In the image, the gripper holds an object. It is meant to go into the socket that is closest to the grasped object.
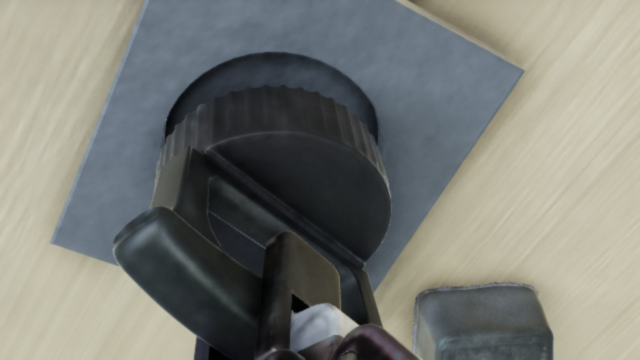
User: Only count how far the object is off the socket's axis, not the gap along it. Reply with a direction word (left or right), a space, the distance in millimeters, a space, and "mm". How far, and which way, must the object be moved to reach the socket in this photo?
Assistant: right 1.5 mm
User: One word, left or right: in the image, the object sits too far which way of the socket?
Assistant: left
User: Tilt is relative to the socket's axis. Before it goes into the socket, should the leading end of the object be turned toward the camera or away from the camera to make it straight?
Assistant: away
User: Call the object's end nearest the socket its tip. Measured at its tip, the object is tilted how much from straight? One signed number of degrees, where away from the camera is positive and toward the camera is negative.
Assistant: -13°
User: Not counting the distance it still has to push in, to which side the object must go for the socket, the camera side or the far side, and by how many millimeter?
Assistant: To the camera side, 0.9 mm.
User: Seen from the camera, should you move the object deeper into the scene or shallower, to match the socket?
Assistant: Shallower
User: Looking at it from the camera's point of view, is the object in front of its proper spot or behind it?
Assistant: behind
